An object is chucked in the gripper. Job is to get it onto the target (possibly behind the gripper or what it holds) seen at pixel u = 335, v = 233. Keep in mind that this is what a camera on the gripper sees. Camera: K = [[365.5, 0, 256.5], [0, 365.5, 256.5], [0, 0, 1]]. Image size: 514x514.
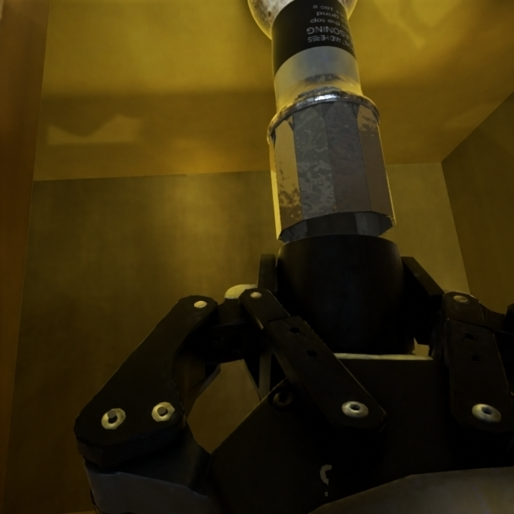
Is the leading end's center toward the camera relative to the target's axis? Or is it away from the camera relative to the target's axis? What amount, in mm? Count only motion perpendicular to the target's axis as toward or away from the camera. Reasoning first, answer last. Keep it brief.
Leading end at (336, 250), target at (335, 233)
Gap along the axis ≈ 5.8 mm
Pushed straight on, it lands at (334, 237)
Its miss has a component of 4.1 px away from the camera
Scale that way ≈ 0.67 px/mm
Offset = 4.1 / 0.67 = 6.1 mm
Answer: 6.1 mm away
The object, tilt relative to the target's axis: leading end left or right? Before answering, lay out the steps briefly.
Leading end at (336, 250)
30 mm back along its center line: (338, 318)
If it were straight, that would be at (345, 318)
The difference has a component of 7.1 px left
At about 2.42 px/mm, that's 7.1 / 2.42 = 2.9 mm
Its tail end leans asin(2.9 / 30) = 6° that way, so its leading end points right
Answer: right
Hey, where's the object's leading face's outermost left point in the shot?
(279, 252)
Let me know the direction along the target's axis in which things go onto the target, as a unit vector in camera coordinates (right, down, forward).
[-0.07, -0.96, 0.26]
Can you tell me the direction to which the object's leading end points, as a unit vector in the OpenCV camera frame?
[0.02, -0.97, 0.23]
